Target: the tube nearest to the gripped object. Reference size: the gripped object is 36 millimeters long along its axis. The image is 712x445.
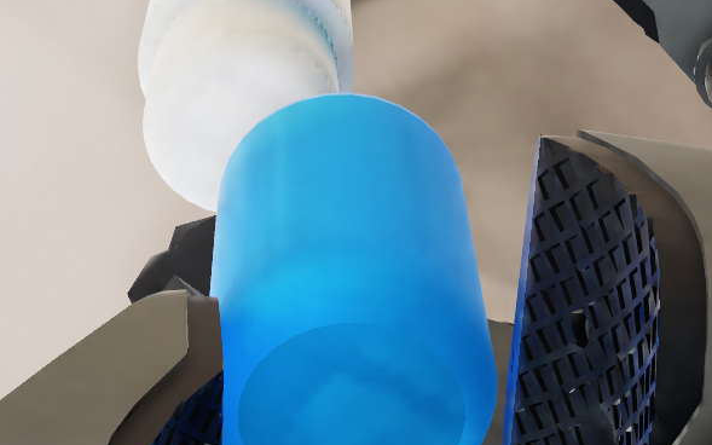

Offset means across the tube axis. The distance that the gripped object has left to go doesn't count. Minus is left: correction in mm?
-11 mm
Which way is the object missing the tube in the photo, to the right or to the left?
It's missing it to the right.
